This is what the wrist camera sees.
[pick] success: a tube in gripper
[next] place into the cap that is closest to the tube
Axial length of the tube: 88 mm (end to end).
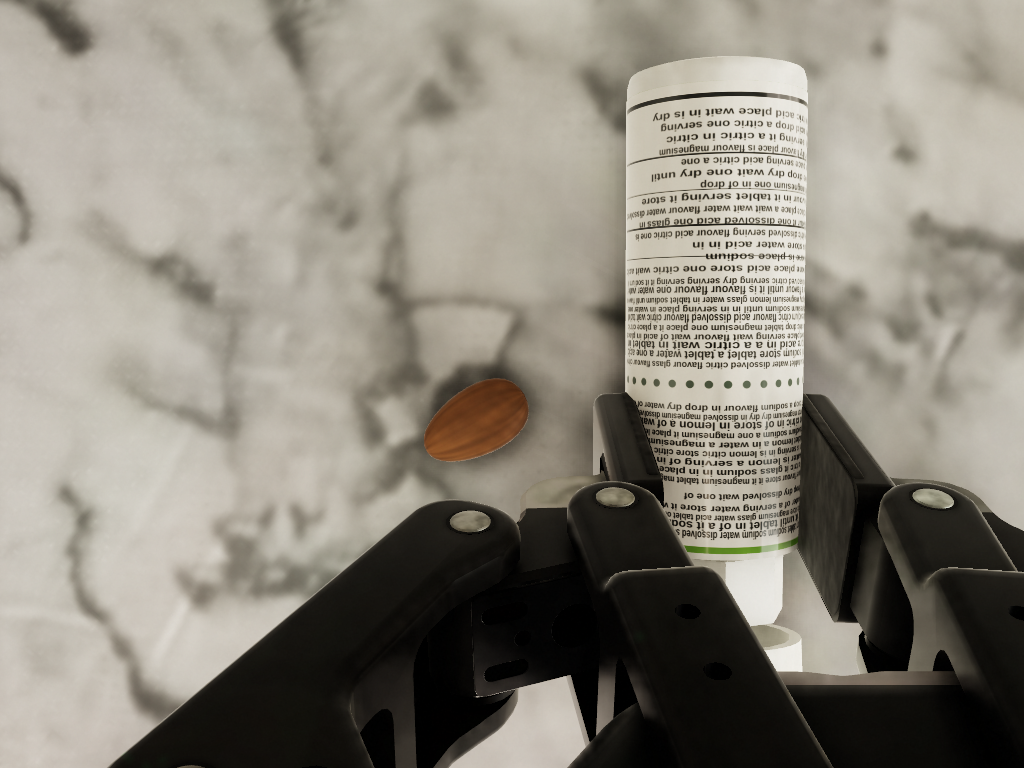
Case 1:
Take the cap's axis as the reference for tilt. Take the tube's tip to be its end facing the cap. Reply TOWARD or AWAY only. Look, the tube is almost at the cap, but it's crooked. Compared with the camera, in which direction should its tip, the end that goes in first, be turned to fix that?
TOWARD
